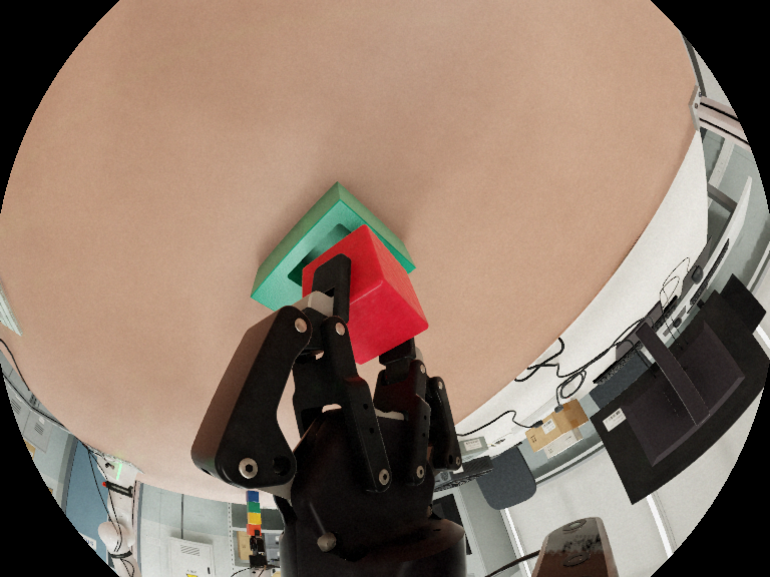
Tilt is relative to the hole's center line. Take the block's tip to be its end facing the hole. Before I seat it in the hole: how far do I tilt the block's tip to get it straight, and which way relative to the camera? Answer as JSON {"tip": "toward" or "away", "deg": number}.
{"tip": "away", "deg": 4}

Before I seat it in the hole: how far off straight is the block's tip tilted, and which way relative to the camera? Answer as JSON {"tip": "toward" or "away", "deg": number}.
{"tip": "toward", "deg": 4}

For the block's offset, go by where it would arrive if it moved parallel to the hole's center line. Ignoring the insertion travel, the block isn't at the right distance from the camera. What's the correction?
Move it farther from the camera.

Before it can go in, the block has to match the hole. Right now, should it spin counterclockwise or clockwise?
counterclockwise

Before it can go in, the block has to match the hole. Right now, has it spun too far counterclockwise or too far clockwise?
clockwise

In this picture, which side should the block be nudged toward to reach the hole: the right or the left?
It should be nudged toward the left.
